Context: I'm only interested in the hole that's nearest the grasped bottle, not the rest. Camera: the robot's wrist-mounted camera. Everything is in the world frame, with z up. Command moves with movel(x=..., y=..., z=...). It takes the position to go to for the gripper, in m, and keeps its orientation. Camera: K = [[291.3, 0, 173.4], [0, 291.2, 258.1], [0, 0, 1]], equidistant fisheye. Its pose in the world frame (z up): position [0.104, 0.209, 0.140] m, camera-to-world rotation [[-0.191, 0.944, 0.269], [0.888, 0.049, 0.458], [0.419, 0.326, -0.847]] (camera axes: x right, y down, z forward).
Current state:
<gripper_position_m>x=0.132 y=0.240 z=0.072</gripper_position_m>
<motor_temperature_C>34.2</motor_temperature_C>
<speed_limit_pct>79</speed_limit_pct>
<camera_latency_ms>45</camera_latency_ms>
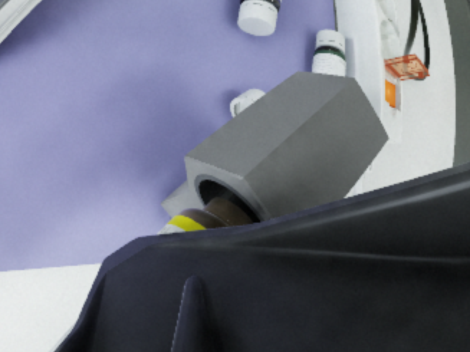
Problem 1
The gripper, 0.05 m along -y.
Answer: movel(x=0.132, y=0.190, z=0.072)
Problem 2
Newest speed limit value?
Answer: 79%
